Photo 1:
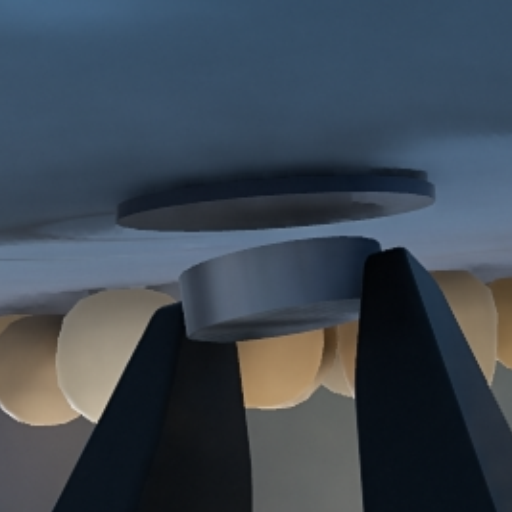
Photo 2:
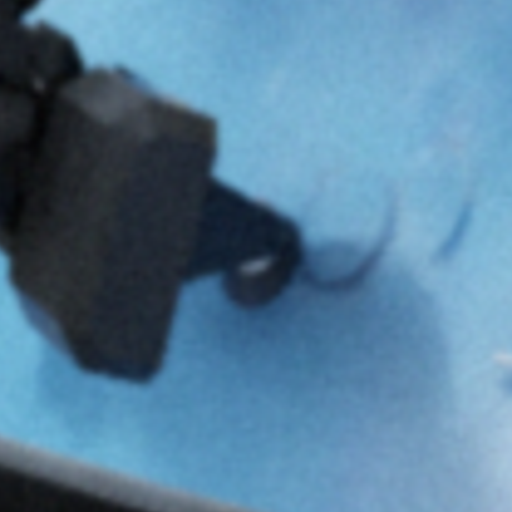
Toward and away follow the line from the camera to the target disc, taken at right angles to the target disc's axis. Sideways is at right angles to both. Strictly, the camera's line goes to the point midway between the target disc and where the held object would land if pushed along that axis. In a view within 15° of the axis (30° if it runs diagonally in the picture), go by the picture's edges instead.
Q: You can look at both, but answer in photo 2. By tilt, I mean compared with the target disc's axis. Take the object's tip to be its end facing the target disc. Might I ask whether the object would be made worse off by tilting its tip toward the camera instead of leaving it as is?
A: Yes

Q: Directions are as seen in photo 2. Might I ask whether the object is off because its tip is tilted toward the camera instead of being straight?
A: Yes

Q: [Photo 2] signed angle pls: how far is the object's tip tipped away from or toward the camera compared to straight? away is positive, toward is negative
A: -8°

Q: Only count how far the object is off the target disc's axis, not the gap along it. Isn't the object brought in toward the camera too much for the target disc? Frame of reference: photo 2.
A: Yes

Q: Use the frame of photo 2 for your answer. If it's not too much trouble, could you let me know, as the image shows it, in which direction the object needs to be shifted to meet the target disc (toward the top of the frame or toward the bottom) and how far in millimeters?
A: Toward the bottom of the frame, 5 mm

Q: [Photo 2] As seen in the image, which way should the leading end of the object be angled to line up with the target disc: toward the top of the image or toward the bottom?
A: bottom

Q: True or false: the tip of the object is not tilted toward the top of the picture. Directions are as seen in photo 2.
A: False
